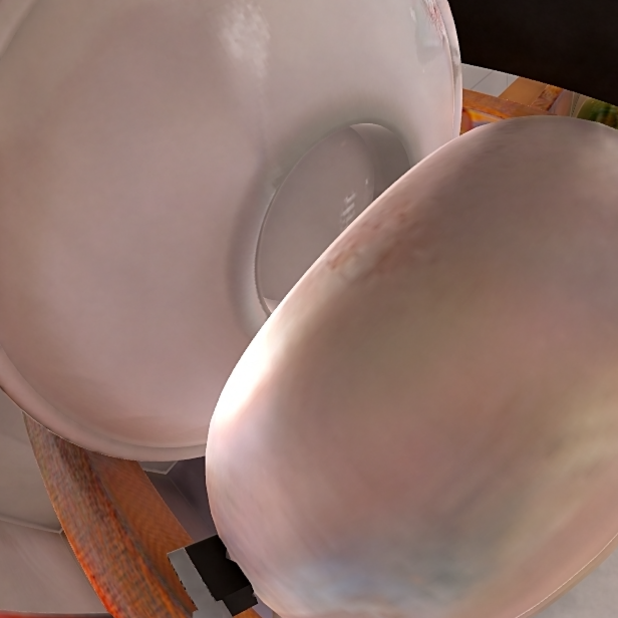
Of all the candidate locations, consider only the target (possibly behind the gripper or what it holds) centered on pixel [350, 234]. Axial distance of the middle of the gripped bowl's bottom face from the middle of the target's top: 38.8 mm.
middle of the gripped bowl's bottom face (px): (359, 289)
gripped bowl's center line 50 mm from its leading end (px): (452, 371)
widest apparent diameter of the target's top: 260 px
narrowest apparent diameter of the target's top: 154 px
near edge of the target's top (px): (266, 180)
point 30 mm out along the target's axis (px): (395, 257)
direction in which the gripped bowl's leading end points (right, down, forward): [-0.74, -0.65, 0.14]
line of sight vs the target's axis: 56 degrees
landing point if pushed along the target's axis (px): (296, 250)
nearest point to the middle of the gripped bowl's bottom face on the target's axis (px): (409, 265)
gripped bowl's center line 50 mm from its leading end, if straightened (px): (466, 351)
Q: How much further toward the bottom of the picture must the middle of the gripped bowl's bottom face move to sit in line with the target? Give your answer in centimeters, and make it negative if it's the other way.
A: -1.98
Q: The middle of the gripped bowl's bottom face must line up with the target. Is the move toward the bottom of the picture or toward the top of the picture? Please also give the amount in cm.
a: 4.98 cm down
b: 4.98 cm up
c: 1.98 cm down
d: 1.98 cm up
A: d
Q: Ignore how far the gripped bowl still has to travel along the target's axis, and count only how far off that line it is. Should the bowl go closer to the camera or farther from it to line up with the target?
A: Farther
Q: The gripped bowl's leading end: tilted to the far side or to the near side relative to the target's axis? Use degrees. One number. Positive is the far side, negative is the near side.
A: -20
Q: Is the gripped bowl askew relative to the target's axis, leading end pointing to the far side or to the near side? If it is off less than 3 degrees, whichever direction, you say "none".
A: near side
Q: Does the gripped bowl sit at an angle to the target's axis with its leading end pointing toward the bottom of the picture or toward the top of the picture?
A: up
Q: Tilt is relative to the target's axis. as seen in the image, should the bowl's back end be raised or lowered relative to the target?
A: it should be raised.
